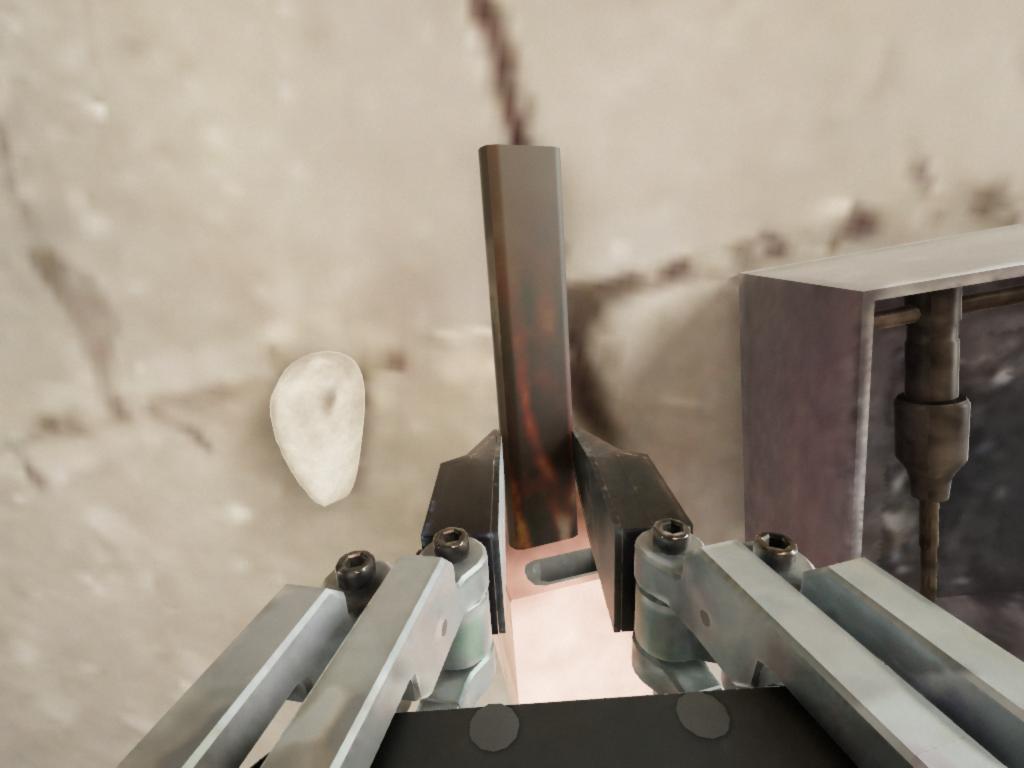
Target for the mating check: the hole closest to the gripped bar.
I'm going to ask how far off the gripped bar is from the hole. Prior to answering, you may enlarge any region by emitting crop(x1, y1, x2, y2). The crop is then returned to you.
crop(320, 200, 750, 630)
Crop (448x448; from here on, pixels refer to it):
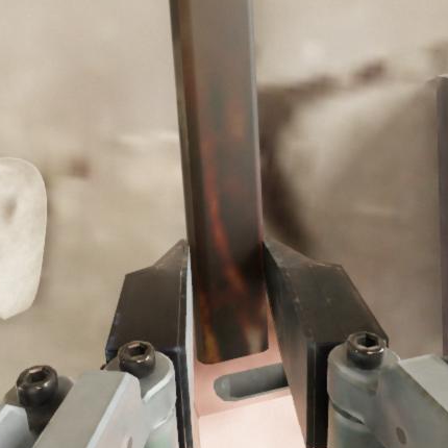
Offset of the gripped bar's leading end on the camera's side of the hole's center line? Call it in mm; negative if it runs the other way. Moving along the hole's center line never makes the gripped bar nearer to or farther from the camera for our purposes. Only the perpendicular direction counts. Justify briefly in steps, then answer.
Leading end at [232, 351], hole at [262, 380]
Gap along the axis ≈ 4.5 mm
Pushed straight in, it lands at [233, 365]
Its miss has a component of 15.2 px farther from the camera
Scale that way ≈ 2.41 px/mm
Offset = 15.2 / 2.41 = 6.3 mm
So: -6.3
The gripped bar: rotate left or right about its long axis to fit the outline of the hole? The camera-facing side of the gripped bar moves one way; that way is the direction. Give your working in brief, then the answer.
Across its leading end, its midline runs from [197, 360] to [266, 343]
Matched to the hole, that would run from [196, 358] to [267, 344]
So it's rolled about 6° right
So: Left
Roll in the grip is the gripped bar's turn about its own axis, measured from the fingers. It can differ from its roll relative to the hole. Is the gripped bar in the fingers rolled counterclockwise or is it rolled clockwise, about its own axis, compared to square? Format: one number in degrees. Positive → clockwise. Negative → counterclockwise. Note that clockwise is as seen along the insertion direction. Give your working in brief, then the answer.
Across its leading end, its midline runs from [197, 360] to [266, 343]
Square in the fingers, that would run from [195, 353] to [269, 348]
So it's rolled about 19° counterclockwise
So: -19
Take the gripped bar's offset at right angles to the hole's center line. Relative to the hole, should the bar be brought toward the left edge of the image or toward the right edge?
It should be brought toward the right edge.
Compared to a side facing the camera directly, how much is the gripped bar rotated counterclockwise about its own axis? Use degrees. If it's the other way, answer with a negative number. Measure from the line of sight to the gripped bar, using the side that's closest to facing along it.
21
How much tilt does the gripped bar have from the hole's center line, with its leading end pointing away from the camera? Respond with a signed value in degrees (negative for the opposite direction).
-5
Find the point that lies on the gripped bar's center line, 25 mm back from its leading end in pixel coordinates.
[227, 262]
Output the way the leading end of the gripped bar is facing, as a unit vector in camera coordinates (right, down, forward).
[0.07, 0.98, 0.20]
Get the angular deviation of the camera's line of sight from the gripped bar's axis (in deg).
61
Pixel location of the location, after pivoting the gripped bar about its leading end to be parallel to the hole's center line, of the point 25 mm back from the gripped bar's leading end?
[227, 265]
